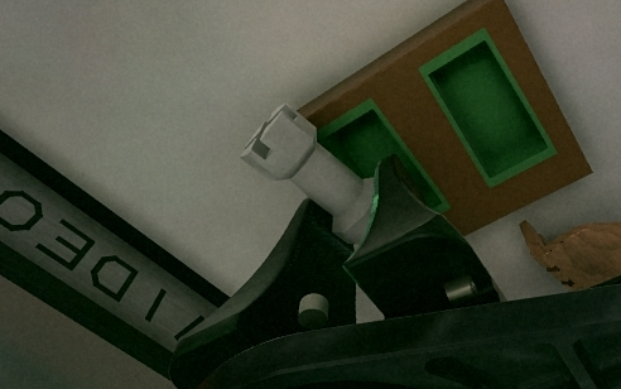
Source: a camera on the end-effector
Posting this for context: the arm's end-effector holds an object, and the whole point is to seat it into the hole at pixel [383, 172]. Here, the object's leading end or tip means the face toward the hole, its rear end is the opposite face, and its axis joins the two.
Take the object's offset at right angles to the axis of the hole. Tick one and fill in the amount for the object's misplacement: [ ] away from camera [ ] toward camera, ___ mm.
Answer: Toward camera, 9.5 mm
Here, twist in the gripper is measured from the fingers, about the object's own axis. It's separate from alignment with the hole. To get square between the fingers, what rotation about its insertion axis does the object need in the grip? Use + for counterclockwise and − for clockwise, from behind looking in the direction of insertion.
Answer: -15°
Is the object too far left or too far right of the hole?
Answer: left
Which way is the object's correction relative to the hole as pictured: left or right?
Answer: Right
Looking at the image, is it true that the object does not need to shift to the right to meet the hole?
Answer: No
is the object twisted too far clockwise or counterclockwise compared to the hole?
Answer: counterclockwise
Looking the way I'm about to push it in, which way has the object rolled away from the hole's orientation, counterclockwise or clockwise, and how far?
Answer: Counterclockwise, 13°.
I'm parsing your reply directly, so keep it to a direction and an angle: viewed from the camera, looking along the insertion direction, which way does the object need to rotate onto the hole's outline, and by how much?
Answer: clockwise 13°
